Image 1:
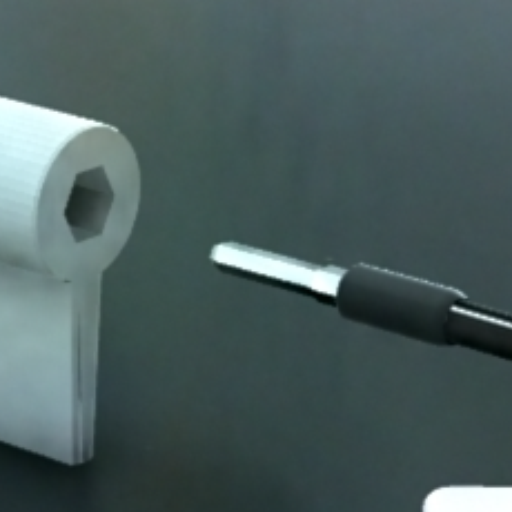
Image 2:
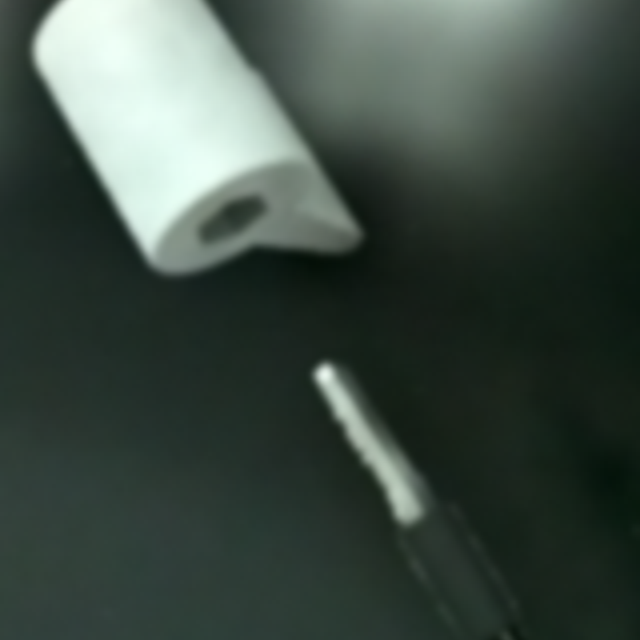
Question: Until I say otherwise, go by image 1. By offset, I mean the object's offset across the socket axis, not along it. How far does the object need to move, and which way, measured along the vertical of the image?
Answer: 1.8 mm toward the top

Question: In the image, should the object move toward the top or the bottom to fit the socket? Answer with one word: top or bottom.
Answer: top
